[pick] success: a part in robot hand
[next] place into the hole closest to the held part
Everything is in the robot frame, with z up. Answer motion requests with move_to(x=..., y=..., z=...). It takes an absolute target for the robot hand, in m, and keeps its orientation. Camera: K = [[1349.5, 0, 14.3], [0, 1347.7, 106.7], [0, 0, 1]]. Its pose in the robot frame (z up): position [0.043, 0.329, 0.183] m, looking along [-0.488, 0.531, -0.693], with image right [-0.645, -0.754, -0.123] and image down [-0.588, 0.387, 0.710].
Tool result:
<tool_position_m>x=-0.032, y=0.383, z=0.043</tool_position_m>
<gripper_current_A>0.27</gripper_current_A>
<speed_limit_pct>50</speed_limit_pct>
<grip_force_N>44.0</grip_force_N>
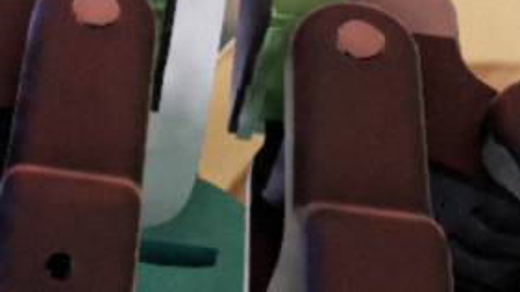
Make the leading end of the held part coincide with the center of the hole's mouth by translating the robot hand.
move_to(x=-0.036, y=0.381, z=0.048)
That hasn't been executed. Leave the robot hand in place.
move_to(x=-0.032, y=0.383, z=0.043)
